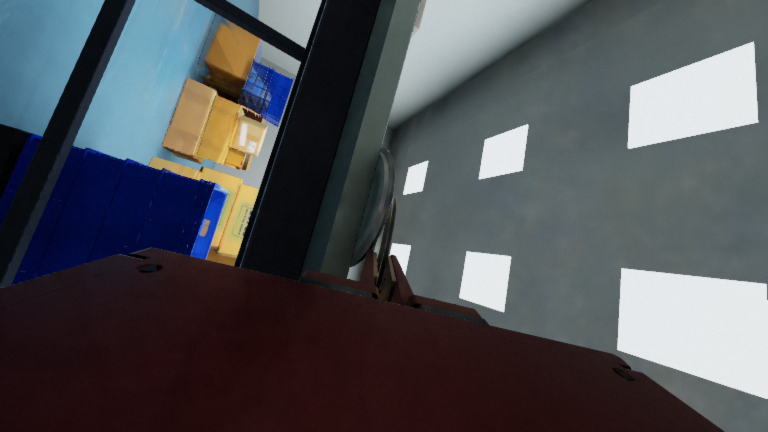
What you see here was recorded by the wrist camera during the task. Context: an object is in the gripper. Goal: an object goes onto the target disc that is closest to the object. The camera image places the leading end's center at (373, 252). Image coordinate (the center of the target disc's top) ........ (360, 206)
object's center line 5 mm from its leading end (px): (379, 253)
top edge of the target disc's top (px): (377, 148)
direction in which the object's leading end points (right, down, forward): [-0.96, -0.25, -0.09]
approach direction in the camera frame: [-0.84, -0.28, -0.47]
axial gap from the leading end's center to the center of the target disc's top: 19.7 mm
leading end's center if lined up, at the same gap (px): (382, 213)
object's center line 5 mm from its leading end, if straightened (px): (378, 253)
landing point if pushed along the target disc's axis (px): (350, 246)
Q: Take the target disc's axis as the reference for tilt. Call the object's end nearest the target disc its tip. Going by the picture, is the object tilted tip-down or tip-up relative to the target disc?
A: tip-down
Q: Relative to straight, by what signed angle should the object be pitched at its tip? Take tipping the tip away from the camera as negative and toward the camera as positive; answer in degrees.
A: +23°
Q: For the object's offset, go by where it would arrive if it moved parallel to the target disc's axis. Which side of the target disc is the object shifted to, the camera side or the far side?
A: The camera side, 3.5 mm.
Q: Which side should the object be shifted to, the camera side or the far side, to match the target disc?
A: The far side, 3.5 mm.
